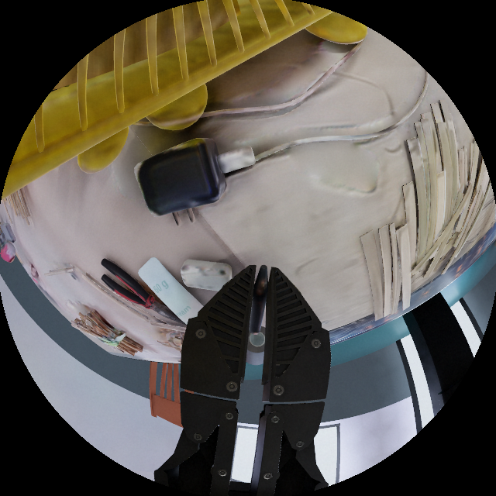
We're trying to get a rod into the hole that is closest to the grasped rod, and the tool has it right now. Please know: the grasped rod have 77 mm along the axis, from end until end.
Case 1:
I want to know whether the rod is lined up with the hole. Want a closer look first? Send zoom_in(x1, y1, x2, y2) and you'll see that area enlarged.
zoom_in(200, 280, 300, 380)
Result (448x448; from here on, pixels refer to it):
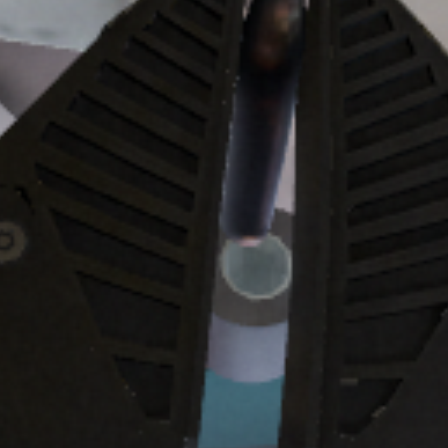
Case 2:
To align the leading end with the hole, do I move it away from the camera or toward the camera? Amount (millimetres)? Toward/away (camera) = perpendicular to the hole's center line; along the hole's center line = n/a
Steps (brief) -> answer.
Leading end at (244, 225), hole at (256, 263)
Gap along the axis ≈ 21.6 mm
Pushed straight in, it lands at (242, 268)
Its miss has a component of 5.9 px toward the camera
Scale that way ≈ 3.85 px/mm
Offset = 5.9 / 3.85 = 1.5 mm
Final answer: away, 1.5 mm
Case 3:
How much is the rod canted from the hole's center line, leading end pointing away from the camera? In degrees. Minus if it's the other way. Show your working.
If it were straight, the rod would be seen about 28° from end-on
It's seen about 29° from end-on
Its rear end leans 29 - 28 = 1° away from the camera, so its leading end points toward the camera
Final answer: -1
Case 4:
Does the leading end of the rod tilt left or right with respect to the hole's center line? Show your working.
Leading end at (244, 225)
50 mm back along its center line: (268, 71)
If it were straight, that would be at (250, 72)
The difference has a component of 18.4 px right
At about 6.49 px/mm, that's 18.4 / 6.49 = 2.8 mm
Its rear end leans asin(2.8 / 50) = 3° that way, so its leading end points left
Final answer: left
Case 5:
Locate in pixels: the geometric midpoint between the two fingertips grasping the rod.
(276, 9)
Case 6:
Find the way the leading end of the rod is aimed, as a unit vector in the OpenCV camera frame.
[-0.05, 0.82, 0.56]
